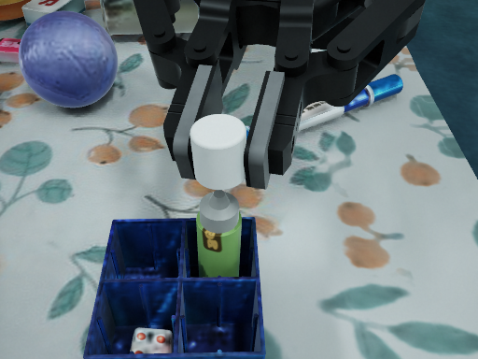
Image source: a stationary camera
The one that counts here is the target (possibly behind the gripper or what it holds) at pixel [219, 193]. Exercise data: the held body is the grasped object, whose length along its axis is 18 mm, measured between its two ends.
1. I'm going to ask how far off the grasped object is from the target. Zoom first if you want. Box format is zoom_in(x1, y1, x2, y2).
zoom_in(130, 100, 280, 250)
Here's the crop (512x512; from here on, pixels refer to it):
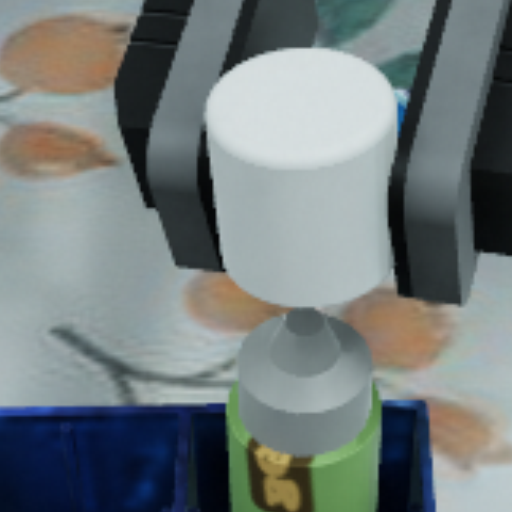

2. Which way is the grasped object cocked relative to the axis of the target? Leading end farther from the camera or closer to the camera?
Closer

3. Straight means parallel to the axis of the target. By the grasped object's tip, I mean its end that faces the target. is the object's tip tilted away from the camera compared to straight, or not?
no

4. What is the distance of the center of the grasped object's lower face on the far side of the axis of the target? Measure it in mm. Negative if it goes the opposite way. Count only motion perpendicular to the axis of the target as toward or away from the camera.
-5.3
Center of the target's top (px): (304, 321)
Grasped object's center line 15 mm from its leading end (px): (302, 127)
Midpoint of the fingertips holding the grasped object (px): (325, 181)
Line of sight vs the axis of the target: 43.6°
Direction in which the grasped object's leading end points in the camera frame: [0.03, 0.74, 0.67]
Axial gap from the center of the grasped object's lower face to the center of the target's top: 16.0 mm
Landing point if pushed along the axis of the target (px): (310, 357)
